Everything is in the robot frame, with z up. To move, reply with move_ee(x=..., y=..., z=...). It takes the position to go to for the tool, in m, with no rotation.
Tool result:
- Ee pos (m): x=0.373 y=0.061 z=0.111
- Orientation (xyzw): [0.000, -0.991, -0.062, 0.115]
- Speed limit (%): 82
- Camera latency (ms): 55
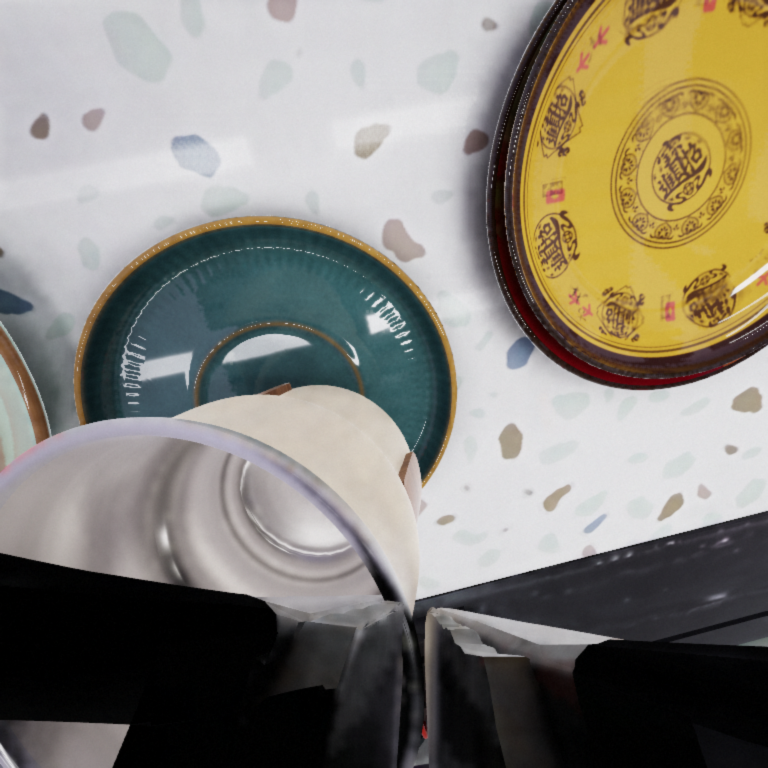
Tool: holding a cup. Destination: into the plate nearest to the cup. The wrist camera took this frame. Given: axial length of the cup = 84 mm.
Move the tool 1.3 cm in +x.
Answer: move_ee(x=0.386, y=0.061, z=0.111)
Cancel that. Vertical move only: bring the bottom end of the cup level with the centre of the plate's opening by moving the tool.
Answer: move_ee(x=0.373, y=0.061, z=0.089)
